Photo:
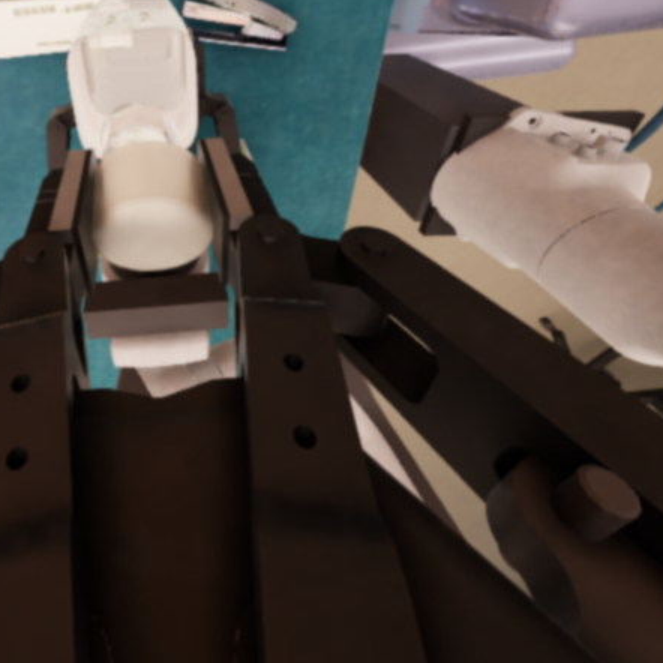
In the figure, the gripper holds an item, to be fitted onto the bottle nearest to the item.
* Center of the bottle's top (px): (139, 158)
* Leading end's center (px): (149, 181)
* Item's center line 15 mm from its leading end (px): (152, 223)
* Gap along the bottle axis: 19.3 mm
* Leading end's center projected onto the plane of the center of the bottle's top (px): (147, 151)
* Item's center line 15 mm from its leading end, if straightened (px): (151, 211)
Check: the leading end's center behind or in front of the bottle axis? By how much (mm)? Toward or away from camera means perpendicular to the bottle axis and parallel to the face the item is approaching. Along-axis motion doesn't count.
In front, 2.6 mm
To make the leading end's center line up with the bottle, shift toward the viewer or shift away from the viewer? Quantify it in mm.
Away, 2.6 mm
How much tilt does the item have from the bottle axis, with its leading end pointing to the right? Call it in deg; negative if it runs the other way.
-0.6
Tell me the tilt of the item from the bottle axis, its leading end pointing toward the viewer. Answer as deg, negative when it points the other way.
16.5
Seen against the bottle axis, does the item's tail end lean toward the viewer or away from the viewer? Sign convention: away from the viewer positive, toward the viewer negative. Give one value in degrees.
16.5
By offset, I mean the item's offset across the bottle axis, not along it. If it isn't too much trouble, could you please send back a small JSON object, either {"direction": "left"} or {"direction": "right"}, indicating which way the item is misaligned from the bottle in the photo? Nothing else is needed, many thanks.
{"direction": "right"}
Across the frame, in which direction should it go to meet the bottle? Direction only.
left
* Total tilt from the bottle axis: 16.5°
